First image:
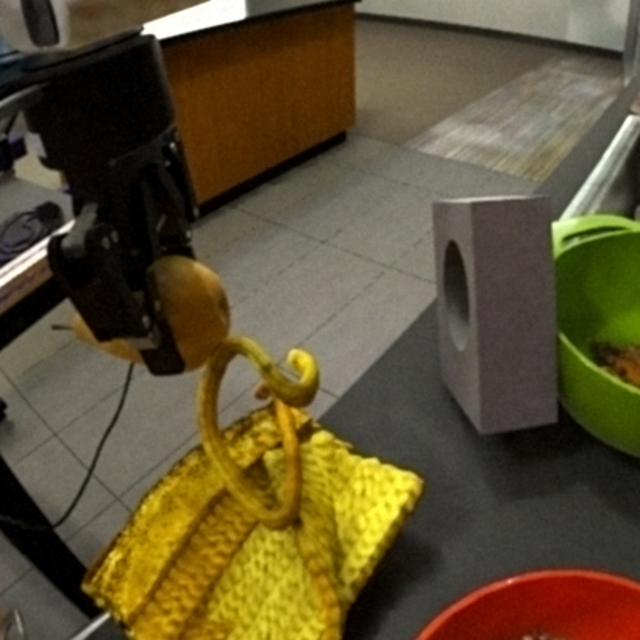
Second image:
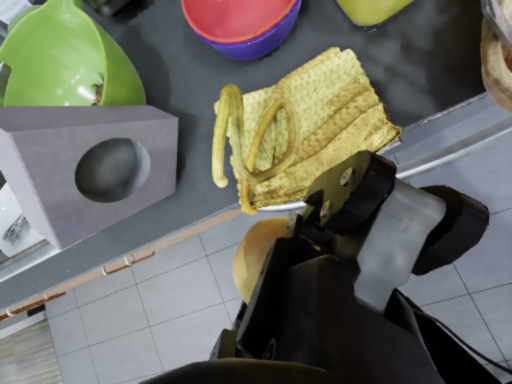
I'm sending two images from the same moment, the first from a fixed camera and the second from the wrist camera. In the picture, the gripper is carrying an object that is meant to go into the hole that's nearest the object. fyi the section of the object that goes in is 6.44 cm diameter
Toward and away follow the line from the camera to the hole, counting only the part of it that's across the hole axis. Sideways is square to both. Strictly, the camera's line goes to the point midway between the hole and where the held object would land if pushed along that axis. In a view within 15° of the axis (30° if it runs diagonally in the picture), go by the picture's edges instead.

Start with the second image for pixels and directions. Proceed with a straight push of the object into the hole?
Not yet. Tilt the object's rear end 8 deg toward the camera, pivoting on its leading end. Shift the object 3 mm away from the camera. Then slide it straight in.
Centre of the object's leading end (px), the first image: (224, 307)
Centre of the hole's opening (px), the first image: (455, 294)
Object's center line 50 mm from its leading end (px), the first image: (146, 318)
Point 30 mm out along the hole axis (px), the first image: (404, 299)
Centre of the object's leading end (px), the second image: (240, 243)
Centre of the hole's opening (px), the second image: (118, 171)
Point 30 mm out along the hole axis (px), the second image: (142, 185)
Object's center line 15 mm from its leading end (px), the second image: (258, 253)
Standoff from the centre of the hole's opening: 134 mm
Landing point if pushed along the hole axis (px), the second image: (116, 170)
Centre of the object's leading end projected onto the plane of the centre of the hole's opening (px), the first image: (456, 292)
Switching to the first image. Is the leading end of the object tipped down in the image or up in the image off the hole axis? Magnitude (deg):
Up, 6 deg
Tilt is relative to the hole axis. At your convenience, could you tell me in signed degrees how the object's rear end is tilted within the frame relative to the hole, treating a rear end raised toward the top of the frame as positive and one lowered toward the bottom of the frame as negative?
-6°
